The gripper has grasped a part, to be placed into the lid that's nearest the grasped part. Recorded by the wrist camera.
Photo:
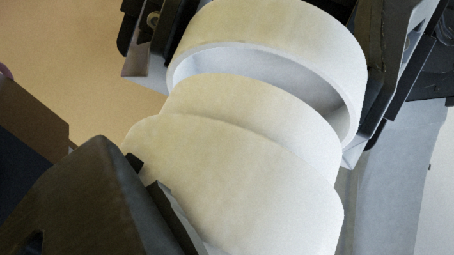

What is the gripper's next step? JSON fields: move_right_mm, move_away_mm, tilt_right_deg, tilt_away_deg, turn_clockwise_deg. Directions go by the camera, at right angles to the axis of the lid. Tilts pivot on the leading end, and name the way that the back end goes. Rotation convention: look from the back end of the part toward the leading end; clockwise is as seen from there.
{"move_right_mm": -0.3, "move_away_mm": 2.5, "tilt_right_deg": 4, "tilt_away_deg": 0, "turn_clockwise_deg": 0}
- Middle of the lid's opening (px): [258, 109]
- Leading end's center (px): [252, 133]
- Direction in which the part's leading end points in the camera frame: [0.35, -0.79, 0.50]
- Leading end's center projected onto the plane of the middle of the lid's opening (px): [262, 102]
